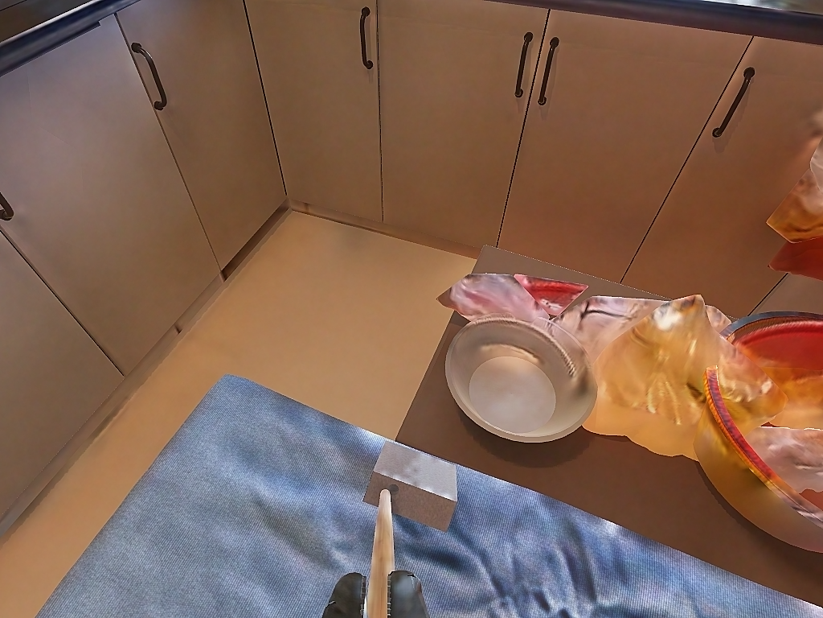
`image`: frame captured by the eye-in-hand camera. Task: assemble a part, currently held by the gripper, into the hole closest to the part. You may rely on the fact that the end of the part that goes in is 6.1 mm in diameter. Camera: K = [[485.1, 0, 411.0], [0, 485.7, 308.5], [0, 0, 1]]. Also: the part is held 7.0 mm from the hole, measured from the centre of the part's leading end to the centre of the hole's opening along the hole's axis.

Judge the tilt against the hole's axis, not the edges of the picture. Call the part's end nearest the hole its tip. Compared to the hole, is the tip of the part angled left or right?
Left.
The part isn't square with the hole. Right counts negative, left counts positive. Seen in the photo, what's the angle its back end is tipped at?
-3°
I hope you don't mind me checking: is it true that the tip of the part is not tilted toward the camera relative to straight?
Yes
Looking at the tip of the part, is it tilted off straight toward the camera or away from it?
Away
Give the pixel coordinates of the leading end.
(385, 494)
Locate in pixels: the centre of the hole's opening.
(393, 489)
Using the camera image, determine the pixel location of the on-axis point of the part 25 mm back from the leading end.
(385, 501)
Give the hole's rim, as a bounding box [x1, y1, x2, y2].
[387, 484, 399, 495]
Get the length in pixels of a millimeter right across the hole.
1.7
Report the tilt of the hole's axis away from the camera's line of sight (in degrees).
23
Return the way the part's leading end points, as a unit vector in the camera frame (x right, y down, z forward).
[-0.05, 0.22, 0.98]
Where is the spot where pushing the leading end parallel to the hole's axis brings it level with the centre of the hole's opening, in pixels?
(386, 489)
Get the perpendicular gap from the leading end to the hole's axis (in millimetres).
4
